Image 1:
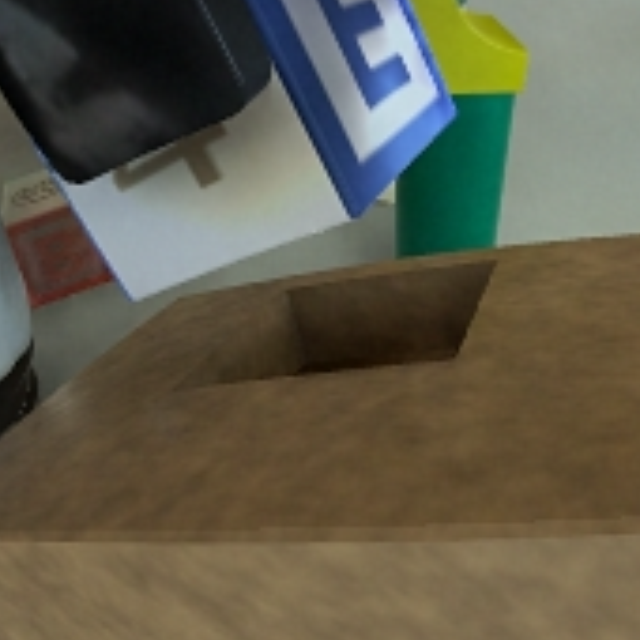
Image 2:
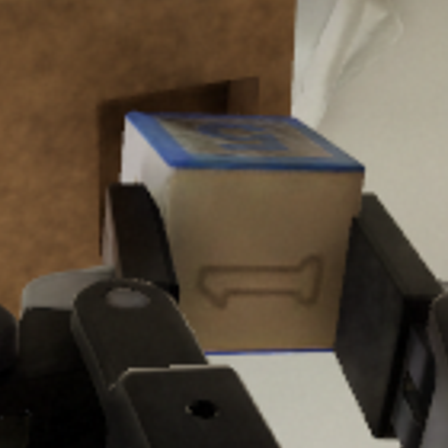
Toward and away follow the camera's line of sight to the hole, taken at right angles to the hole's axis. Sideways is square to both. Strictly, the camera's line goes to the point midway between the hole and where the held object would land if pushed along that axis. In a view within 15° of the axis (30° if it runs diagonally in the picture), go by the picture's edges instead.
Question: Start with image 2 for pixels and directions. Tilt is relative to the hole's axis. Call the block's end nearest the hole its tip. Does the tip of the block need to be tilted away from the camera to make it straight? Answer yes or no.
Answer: no
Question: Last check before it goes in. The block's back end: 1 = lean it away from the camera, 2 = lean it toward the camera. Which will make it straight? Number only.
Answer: 1
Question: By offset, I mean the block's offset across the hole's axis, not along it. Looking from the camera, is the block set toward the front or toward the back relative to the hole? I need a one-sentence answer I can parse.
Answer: It is set toward the front.
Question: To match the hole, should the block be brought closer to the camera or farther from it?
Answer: Farther
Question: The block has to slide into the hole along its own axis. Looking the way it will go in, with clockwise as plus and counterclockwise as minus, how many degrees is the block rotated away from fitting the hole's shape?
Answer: +8°
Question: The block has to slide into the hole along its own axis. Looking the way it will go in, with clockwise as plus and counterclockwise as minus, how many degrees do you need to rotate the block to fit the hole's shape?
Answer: -8°
